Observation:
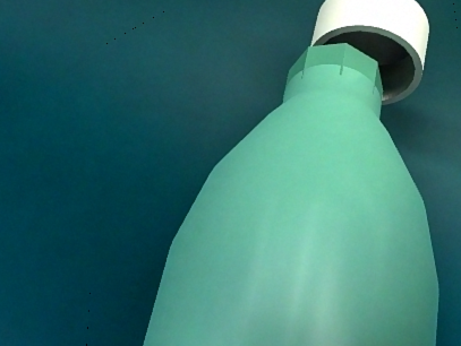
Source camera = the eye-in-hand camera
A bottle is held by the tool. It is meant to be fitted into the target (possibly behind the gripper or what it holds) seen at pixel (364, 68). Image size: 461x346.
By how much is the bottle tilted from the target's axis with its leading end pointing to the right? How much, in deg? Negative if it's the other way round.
-1.7
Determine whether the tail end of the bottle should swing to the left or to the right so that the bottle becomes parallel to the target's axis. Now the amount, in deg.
1.7° left
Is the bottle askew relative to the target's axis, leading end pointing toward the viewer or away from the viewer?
Away
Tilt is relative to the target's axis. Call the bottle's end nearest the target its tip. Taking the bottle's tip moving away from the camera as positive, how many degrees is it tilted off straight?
6.5°
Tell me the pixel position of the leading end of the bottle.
(336,80)
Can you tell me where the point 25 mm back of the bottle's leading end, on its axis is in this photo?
(323,152)
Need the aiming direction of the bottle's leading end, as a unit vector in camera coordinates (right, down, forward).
[0.16, -0.86, 0.48]
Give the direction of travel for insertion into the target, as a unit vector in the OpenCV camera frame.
[0.20, -0.91, 0.37]
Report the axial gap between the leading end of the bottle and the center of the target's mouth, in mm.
6
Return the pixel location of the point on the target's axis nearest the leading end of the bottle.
(361,84)
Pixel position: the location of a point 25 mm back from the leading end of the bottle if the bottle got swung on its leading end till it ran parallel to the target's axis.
(319,159)
